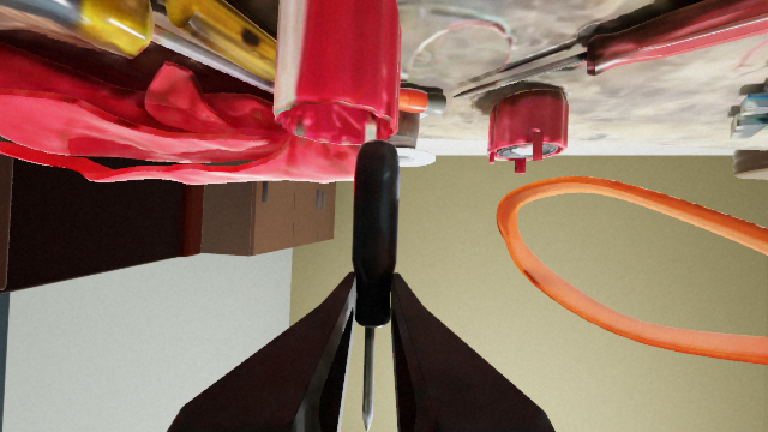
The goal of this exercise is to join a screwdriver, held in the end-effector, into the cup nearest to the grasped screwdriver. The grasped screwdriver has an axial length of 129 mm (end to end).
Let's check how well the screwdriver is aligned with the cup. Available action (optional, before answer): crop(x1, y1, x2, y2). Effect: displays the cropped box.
crop(240, 30, 560, 350)
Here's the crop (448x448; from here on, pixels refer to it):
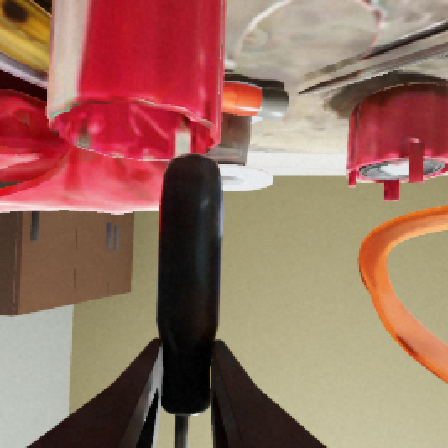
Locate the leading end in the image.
(193, 157)
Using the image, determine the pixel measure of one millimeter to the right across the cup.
3.4
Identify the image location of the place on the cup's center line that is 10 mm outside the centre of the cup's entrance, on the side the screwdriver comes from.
(136, 170)
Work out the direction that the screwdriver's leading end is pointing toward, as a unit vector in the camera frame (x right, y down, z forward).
[0.03, -1.00, 0.02]
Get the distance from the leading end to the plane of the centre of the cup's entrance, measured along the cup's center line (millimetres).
3
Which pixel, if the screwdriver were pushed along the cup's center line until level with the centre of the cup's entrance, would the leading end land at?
(193, 148)
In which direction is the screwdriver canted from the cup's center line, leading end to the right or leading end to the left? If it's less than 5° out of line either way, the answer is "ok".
ok
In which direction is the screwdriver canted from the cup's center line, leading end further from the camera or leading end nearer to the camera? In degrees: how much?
1° further
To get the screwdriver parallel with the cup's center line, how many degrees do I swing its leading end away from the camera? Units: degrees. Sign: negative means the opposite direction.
-1
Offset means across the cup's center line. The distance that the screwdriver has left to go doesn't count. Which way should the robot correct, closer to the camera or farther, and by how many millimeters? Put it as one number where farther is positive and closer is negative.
-7 mm
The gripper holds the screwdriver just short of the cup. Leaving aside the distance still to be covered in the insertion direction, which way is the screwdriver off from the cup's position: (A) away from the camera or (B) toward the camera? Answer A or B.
A
